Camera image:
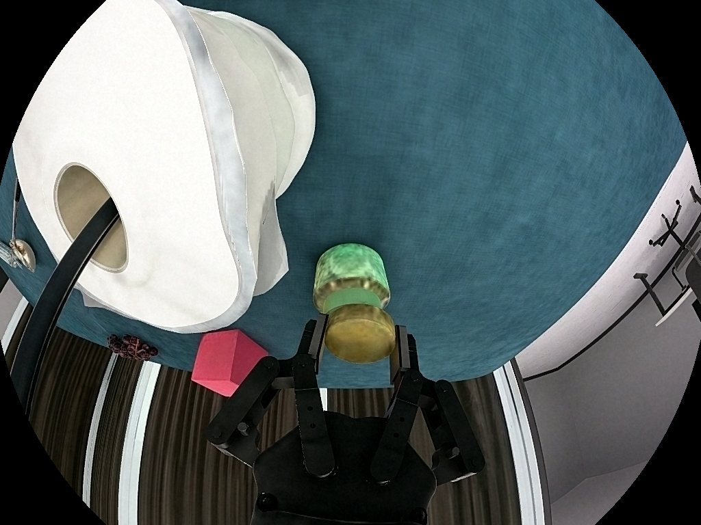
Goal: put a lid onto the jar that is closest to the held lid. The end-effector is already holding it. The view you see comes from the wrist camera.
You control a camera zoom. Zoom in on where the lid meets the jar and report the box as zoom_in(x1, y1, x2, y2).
zoom_in(280, 270, 430, 420)
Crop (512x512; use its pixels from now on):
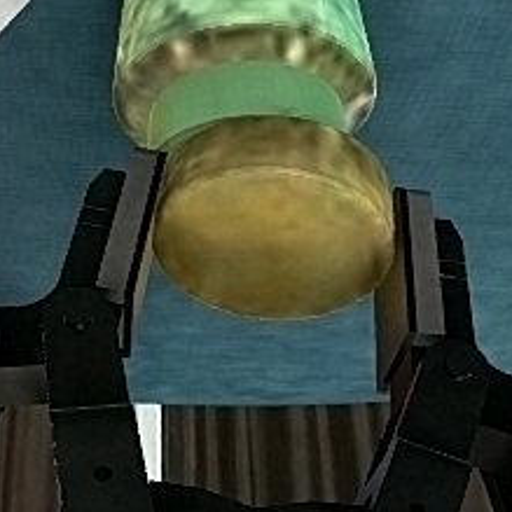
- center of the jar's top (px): (249, 173)
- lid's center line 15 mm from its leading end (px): (271, 256)
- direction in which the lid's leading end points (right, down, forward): [0.10, -0.54, 0.83]
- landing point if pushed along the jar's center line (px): (274, 173)

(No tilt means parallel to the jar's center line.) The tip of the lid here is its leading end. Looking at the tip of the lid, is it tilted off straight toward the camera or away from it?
Away

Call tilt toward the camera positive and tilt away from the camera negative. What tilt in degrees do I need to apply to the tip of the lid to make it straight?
+12.8°

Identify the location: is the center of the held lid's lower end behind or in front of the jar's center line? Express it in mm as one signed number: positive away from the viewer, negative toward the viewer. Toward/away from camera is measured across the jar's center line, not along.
+1

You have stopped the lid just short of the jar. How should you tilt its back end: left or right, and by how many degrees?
Right, 7.3°
